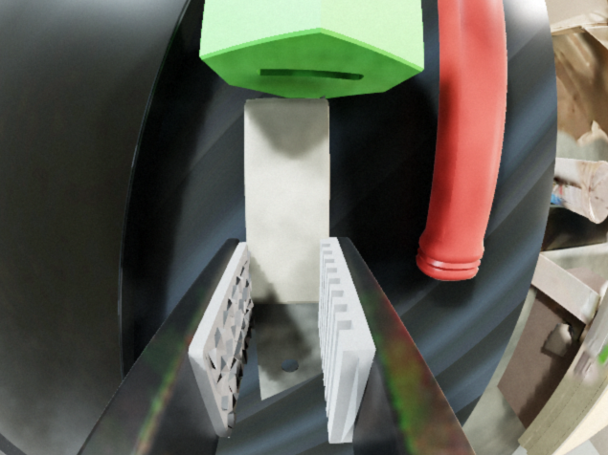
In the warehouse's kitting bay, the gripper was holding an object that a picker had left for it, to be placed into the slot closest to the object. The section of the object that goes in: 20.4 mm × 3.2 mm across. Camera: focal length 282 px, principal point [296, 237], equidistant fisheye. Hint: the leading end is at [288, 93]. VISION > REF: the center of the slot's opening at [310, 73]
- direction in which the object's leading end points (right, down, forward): [0.02, -0.98, -0.19]
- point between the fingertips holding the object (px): [288, 281]
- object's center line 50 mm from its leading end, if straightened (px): [283, 288]
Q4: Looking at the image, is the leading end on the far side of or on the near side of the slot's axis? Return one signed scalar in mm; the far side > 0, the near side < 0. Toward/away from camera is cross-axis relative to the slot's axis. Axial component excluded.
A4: 6.1
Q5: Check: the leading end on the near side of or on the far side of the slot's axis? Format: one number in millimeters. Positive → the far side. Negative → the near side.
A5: 6.1
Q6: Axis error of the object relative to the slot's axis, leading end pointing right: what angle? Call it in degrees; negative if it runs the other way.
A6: -1
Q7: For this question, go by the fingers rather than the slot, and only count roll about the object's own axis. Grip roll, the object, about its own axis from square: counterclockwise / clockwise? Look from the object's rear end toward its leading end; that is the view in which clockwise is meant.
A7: clockwise
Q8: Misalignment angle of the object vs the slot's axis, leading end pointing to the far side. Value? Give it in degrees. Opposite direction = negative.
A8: 7
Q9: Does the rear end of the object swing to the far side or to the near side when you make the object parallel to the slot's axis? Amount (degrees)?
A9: far side, 7 deg
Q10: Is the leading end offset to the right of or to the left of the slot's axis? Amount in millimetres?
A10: left, 4.8 mm
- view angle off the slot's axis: 75 deg
